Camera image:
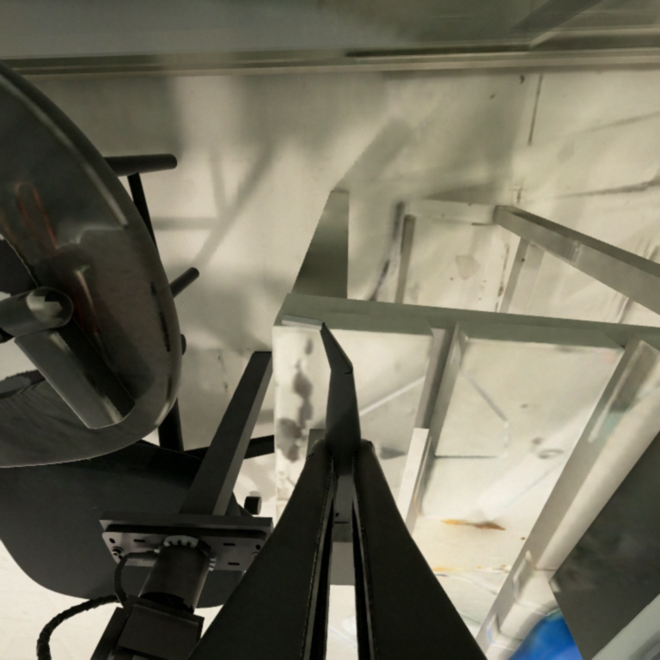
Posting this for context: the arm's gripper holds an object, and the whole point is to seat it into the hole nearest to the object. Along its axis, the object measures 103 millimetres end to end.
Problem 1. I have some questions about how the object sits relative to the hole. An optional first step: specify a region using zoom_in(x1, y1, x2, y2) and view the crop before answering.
zoom_in(280, 450, 390, 560)
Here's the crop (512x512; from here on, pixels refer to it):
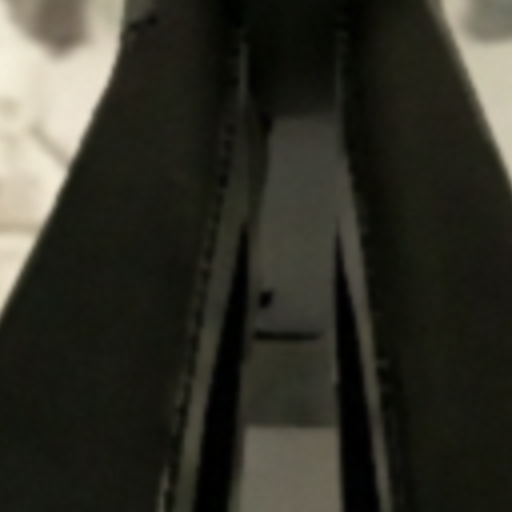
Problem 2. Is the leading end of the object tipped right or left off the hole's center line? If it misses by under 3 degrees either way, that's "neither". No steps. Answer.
neither
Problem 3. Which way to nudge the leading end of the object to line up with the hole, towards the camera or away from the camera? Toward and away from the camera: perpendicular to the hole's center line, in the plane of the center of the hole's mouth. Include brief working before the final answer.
Leading end at (295, 320), hole at (266, 320)
Gap along the axis ≈ 2.8 mm
Pushed straight in, it lands at (296, 341)
Its miss has a component of 21.0 px towards the camera
Scale that way ≈ 11.55 px/mm
Offset = 21.0 / 11.55 = 1.8 mm
Final answer: away
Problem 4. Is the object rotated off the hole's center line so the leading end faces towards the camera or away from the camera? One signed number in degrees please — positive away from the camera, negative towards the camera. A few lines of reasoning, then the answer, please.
If it were straight, the object would be seen about 34° from end-on
It's seen about 17° from end-on
Its rear end leans 34 - 17 = 17° towards the camera, so its leading end points away from the camera
Final answer: 17
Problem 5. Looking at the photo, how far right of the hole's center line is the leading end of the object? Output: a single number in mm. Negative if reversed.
2.4
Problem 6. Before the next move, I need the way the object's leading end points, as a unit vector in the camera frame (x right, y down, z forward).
[0.04, 0.71, 0.70]
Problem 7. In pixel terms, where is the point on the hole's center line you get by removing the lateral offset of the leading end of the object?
(266, 299)
